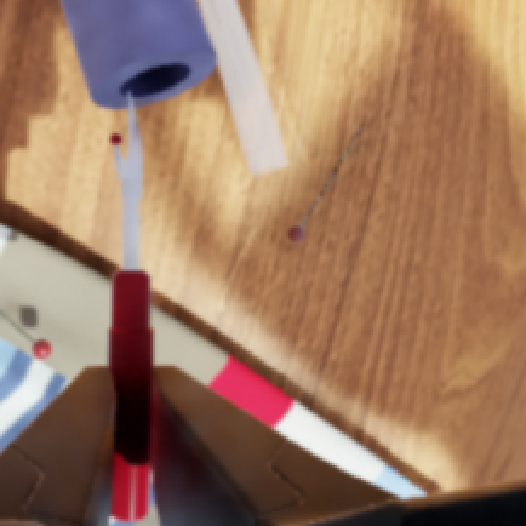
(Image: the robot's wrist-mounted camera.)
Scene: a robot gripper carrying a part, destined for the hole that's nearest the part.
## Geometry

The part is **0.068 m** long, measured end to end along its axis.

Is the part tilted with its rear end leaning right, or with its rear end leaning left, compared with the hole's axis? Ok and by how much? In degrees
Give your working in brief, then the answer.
Leading end at (129, 91)
50 mm back along its center line: (131, 411)
If it were straight, that would be at (223, 408)
The difference has a component of 93.5 px left
At about 6.59 px/mm, that's 93.5 / 6.59 = 14.2 mm
Its rear end leans asin(14.2 / 50) = 16° that way, so its leading end points right
Final answer: Left, 16°

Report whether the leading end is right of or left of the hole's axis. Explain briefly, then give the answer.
Leading end at (129, 91), hole at (154, 81)
Gap along the axis ≈ 0.7 mm
Pushed straight in, it lands at (128, 87)
Its miss has a component of 27.0 px left
Scale that way ≈ 6.37 px/mm
Offset = 27.0 / 6.37 = 4.2 mm
Final answer: Left

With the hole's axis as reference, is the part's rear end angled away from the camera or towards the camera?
Away

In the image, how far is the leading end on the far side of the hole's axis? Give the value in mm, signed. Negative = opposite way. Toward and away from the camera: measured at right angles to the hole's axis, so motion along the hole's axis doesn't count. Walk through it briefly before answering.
Leading end at (129, 91), hole at (154, 81)
Gap along the axis ≈ 0.7 mm
Pushed straight in, it lands at (128, 87)
Its miss has a component of 2.4 px towards the camera
Scale that way ≈ 2.19 px/mm
Offset = 2.4 / 2.19 = 1.1 mm
Final answer: -1.1

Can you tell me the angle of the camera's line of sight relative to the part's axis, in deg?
79°
